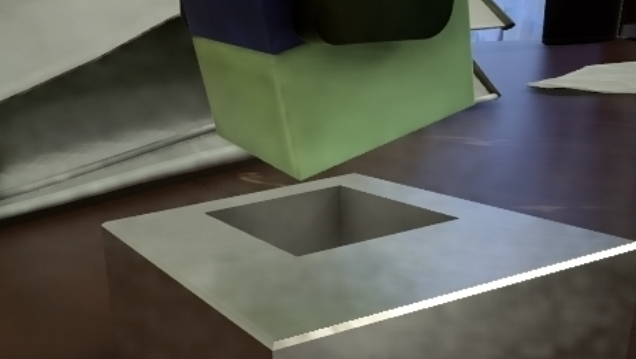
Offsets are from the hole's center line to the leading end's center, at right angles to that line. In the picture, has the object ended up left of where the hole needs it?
No
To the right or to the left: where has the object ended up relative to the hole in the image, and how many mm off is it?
To the right, 2.0 mm
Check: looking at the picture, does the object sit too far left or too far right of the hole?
Too far right
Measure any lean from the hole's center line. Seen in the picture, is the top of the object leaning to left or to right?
left
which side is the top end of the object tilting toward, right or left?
left
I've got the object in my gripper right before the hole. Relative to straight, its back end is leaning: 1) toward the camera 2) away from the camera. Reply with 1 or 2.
1
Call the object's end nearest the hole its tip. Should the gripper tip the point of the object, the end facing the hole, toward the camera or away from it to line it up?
Toward the camera
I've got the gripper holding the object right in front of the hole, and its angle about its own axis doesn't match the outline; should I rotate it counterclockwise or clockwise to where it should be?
Rotate it 5° counterclockwise.
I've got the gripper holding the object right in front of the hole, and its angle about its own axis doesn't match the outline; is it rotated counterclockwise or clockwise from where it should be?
It's rotated 5° clockwise from where it should be.
